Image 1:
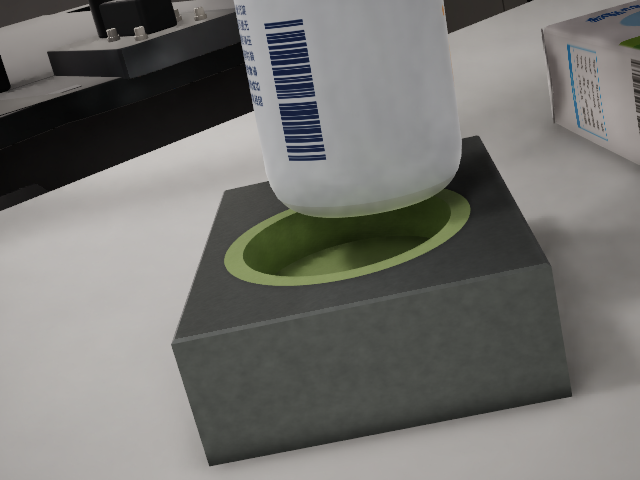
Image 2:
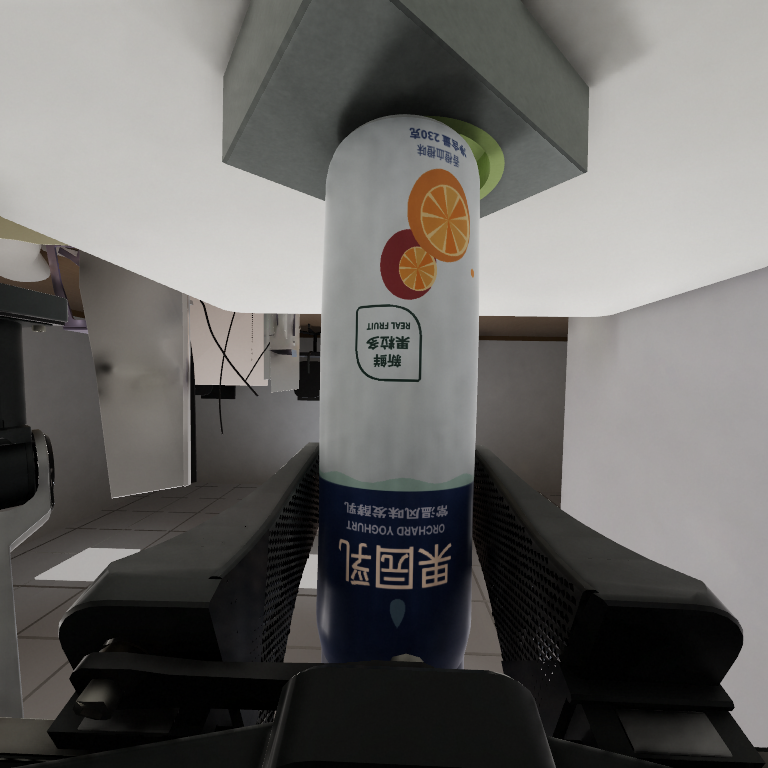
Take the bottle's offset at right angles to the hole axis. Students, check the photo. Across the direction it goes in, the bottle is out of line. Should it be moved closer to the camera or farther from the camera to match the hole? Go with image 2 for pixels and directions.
Farther
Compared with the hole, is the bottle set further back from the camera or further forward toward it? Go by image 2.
Further forward
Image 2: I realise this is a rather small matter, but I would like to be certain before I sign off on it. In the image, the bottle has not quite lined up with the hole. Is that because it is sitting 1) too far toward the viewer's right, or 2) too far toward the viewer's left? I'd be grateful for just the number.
2
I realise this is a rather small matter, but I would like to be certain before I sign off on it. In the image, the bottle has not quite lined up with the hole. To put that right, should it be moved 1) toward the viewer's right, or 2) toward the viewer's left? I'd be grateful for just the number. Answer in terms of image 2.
1
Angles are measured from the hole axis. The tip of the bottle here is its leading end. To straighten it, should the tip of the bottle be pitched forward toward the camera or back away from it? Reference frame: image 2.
The tip should be pitched forward toward the camera.
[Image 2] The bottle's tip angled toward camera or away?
away
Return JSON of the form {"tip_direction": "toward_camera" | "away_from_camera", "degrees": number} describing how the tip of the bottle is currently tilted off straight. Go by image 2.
{"tip_direction": "away_from_camera", "degrees": 4.5}
